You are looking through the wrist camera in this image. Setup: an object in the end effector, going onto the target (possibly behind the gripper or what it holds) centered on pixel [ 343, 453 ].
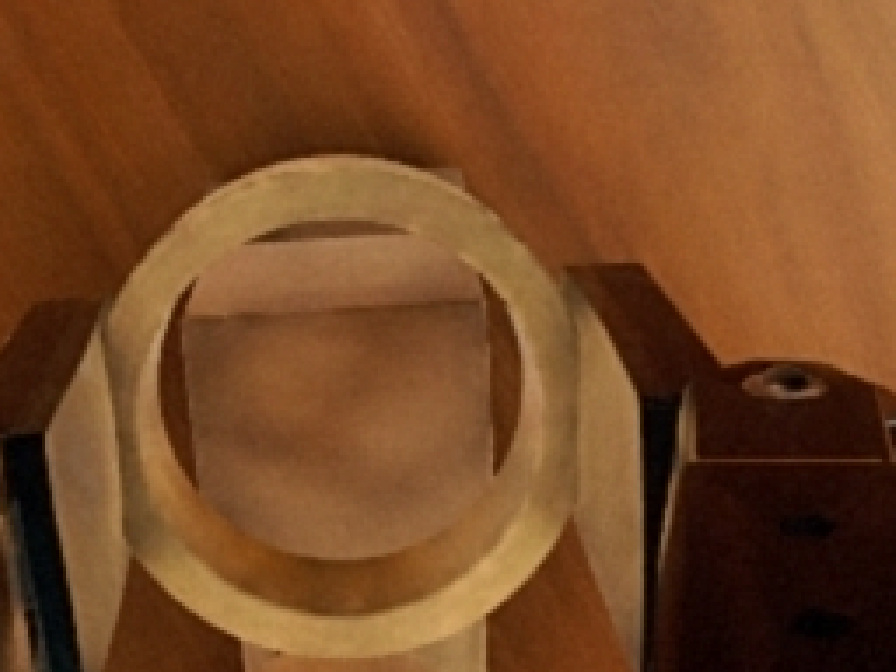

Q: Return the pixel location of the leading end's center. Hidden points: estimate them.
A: [340, 383]

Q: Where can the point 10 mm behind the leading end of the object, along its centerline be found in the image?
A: [340, 408]

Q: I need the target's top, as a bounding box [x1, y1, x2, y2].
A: [176, 296, 501, 600]

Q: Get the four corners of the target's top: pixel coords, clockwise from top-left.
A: [176, 318], [486, 296], [501, 580], [210, 600]

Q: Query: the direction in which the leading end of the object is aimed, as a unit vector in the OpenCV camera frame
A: [-0.07, -0.18, 0.98]

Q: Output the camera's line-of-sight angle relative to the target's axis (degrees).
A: 21

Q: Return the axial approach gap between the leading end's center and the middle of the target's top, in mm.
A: 5

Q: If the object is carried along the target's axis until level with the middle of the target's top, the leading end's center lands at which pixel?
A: [341, 364]

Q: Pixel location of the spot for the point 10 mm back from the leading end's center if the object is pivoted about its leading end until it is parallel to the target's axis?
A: [339, 421]

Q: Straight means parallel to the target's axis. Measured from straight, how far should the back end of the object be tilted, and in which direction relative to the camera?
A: 7°, away from the camera

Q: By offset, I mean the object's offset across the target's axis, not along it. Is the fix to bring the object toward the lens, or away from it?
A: Away from the lens, 9 mm.

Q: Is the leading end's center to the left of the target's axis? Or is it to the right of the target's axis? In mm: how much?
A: 0 mm
